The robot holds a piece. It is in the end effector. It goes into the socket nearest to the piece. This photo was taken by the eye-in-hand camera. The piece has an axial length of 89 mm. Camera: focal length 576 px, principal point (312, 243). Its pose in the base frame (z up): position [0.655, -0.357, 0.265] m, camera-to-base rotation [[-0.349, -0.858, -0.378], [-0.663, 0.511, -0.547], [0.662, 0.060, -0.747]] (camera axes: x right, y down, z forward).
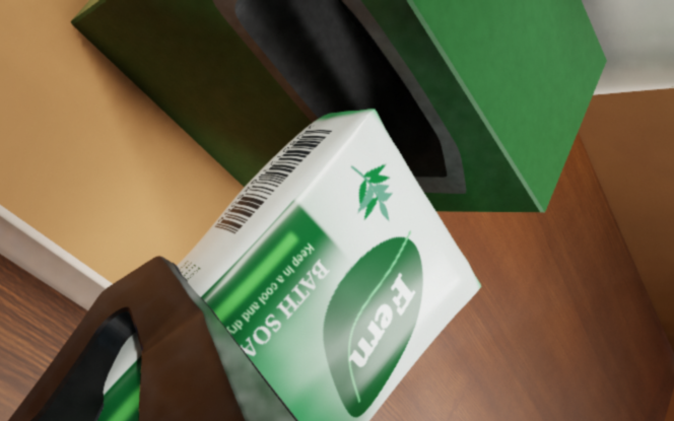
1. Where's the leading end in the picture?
(407, 198)
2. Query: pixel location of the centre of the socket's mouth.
(348, 91)
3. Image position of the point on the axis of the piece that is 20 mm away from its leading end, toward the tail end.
(351, 262)
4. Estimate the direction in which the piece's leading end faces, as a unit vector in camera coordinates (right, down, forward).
[0.65, -0.72, 0.23]
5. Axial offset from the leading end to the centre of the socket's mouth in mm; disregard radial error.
7.3 mm
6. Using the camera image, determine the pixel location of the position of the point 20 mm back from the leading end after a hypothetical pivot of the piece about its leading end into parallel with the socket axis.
(370, 271)
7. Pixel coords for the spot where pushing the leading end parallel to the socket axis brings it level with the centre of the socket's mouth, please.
(420, 173)
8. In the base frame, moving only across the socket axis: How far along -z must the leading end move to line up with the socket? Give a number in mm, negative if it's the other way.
+2.8
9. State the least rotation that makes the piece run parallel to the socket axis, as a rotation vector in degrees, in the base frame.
[11, 5, 6]
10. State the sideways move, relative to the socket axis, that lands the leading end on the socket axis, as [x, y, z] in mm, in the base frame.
[24.4, 10.9, -2.8]
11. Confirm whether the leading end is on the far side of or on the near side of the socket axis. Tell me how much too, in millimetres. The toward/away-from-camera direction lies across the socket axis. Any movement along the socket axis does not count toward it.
14.4 mm to the far side
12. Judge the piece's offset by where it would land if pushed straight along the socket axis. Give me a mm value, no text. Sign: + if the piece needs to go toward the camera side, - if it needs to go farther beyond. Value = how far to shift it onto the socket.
14.4
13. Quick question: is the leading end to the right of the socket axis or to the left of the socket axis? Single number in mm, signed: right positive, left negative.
+22.6
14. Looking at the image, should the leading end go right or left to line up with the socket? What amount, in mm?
22.6 mm left
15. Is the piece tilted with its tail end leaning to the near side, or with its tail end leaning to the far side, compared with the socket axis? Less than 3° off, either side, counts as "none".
Far side
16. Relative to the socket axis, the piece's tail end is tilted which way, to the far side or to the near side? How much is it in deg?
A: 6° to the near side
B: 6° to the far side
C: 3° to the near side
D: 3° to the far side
B
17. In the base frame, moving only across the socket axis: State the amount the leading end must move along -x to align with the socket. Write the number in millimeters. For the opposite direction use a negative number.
-24.4
